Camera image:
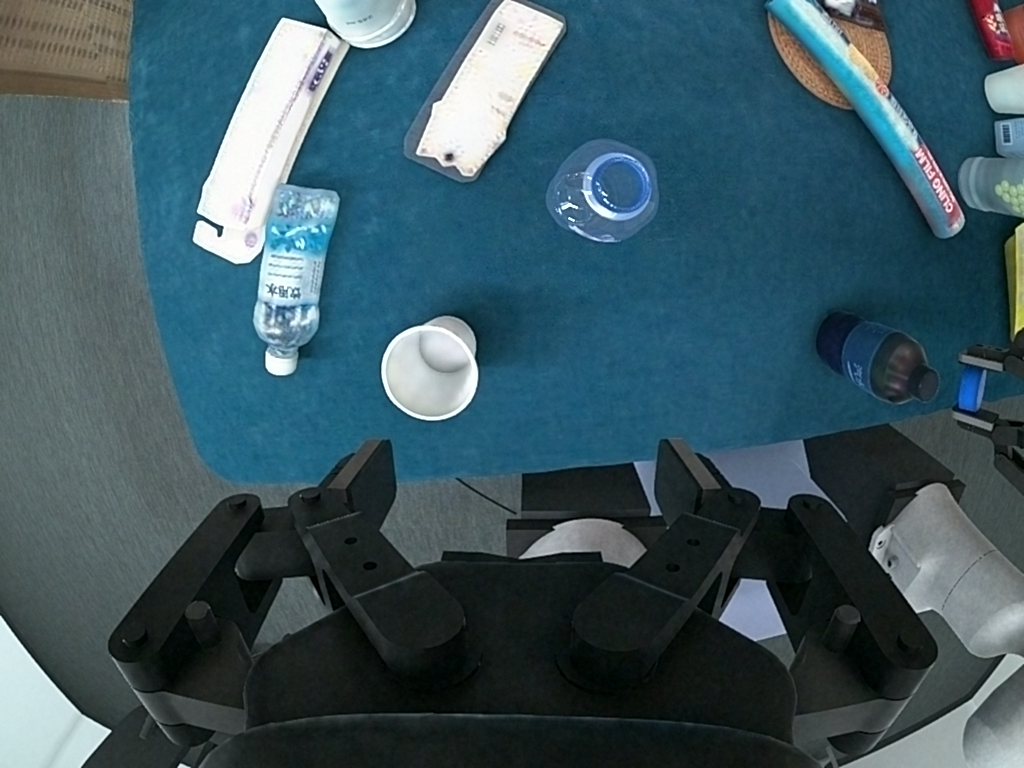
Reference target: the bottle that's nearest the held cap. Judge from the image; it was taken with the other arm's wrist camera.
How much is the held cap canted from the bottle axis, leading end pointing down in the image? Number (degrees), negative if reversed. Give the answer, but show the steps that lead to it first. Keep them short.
Leading end at (964, 384)
10 mm back along its center line: (976, 387)
If it were straight, that would be at (973, 389)
The difference has a component of 2.9 px up in the image
At about 1.38 px/mm, that's 2.9 / 1.38 = 2.1 mm
Its tail end leans asin(2.1 / 10) = 12° that way, so its leading end points down in the image
Answer: +12

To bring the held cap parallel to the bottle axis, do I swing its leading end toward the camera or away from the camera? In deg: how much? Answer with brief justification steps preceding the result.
If it were straight, the held cap would be seen about 56° from end-on
It's seen about 79° from end-on
Its tail end leans 79 - 56 = 23° away from the camera, so its leading end points toward the camera
Answer: 23° away

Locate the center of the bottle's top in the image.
(930, 386)

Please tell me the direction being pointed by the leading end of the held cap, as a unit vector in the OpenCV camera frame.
[-0.38, -0.21, 0.90]

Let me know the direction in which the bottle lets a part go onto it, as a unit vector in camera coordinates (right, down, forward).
[0.03, -0.35, 0.94]

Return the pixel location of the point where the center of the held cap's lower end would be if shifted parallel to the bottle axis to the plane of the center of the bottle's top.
(934, 368)

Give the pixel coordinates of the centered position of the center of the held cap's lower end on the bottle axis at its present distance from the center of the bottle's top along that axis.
(959, 403)
